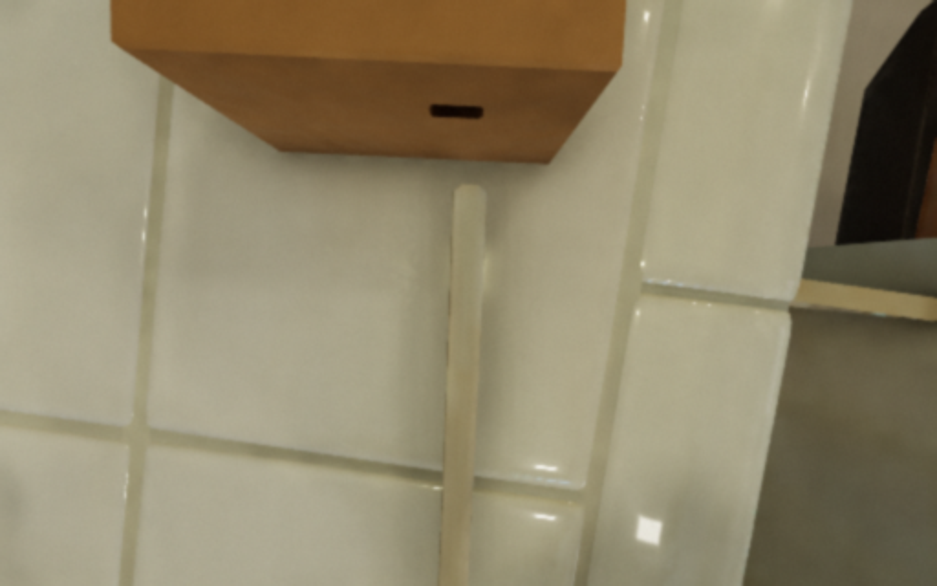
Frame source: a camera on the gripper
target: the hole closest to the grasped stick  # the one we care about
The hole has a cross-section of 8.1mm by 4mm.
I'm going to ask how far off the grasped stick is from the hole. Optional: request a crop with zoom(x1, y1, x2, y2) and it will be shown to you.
zoom(270, 50, 660, 440)
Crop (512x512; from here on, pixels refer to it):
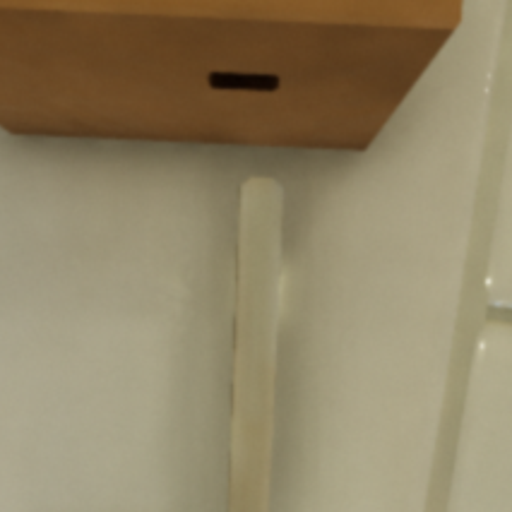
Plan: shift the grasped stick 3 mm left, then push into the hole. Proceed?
Not yet. Tilt the grasped stick's tail end 5° to the near side, pivoting on its leading end. Twist it 6° counterclockwise, as seen from its tail end. Then make that move, and push it straight in.
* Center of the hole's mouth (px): [243, 82]
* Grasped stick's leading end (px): [261, 178]
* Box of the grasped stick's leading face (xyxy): [238, 175, 285, 180]
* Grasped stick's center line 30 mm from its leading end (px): [249, 426]
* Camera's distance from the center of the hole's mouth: 5.9 cm
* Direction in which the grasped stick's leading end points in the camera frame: [0.05, -0.99, -0.14]
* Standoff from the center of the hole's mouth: 11 mm
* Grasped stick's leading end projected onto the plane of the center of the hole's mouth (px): [266, 83]
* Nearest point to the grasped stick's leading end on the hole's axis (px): [239, 177]
